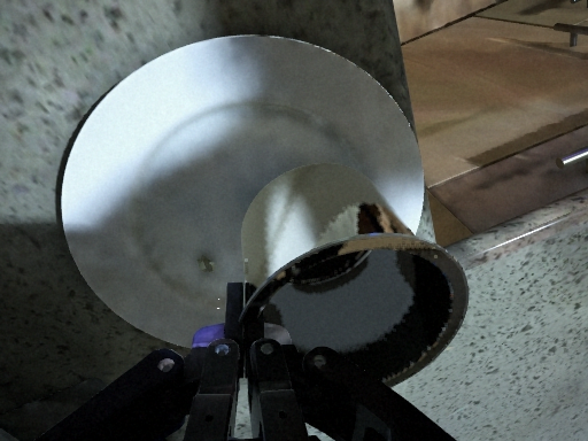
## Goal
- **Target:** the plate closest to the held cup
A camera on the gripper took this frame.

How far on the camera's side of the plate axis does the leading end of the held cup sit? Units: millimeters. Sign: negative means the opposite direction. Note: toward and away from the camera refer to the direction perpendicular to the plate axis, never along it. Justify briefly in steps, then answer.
Leading end at (313, 227), plate at (257, 232)
Gap along the axis ≈ 17.2 mm
Pushed straight in, it lands at (306, 213)
Its miss has a component of 2.7 px towards the camera
Scale that way ≈ 1.34 px/mm
Offset = 2.7 / 1.34 = 2.0 mm
=> +2.0
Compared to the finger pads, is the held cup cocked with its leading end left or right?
Left
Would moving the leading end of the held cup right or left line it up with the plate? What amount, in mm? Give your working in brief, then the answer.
Leading end at (313, 227), plate at (257, 232)
Gap along the axis ≈ 17.2 mm
Pushed straight in, it lands at (306, 213)
Its miss has a component of 52.7 px right
Scale that way ≈ 1.58 px/mm
Offset = 52.7 / 1.58 = 33.4 mm
=> Left, 33.4 mm
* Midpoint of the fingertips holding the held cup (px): (243, 298)
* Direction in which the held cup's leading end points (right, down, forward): [-0.19, -0.53, 0.83]
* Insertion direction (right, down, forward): [-0.19, -0.50, 0.84]
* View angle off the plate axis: 33°
